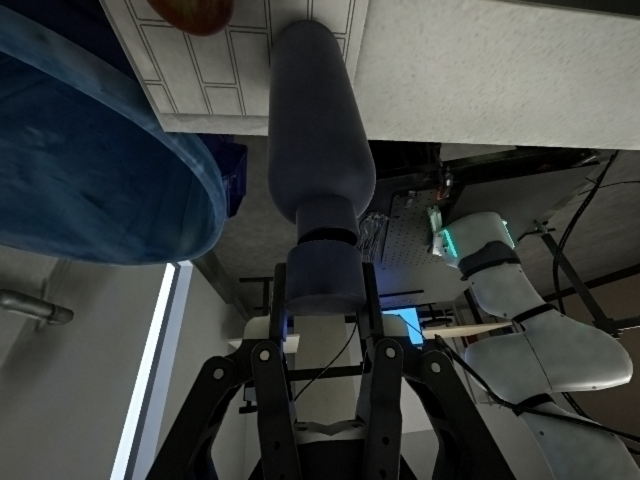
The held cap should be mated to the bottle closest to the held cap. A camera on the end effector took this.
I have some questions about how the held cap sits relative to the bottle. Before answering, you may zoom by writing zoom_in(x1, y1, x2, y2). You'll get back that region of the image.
zoom_in(250, 200, 390, 340)
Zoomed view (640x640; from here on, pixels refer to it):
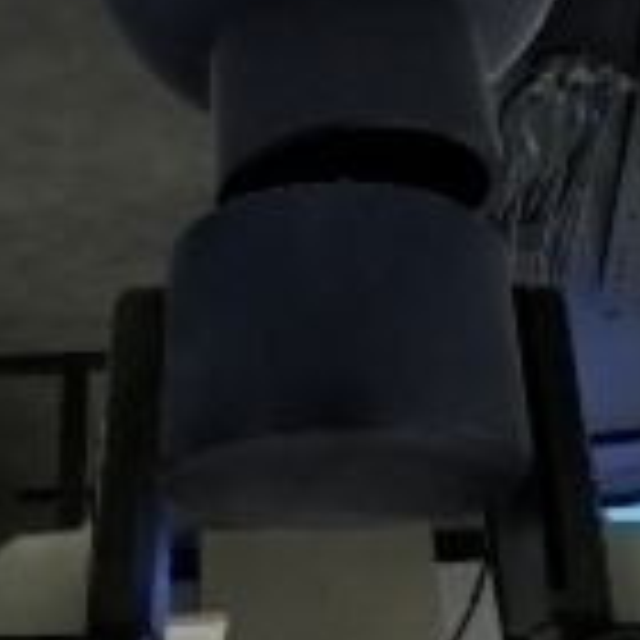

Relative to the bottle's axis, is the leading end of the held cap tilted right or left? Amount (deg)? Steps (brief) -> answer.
Leading end at [336, 266]
20 mm back along its center line: [341, 422]
If it were straight, that would be at [352, 422]
The difference has a component of 11.8 px left
At about 8.71 px/mm, that's 11.8 / 8.71 = 1.4 mm
Its rear end leans asin(1.4 / 20) = 4° that way, so its leading end points right
=> 4° right

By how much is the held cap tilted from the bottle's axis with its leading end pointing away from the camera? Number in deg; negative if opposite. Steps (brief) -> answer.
Leading end at [336, 266]
20 mm back along its center line: [341, 422]
If it were straight, that would be at [352, 422]
The difference has a component of 0.6 px toward the camera
At about 2.78 px/mm, that's 0.6 / 2.78 = 0.2 mm
Its rear end leans asin(0.2 / 20) = 1° that way, so its leading end points away from the camera
=> +1
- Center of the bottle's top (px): [362, 200]
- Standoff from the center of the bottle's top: 7.1 mm
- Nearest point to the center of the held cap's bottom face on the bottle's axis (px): [368, 250]
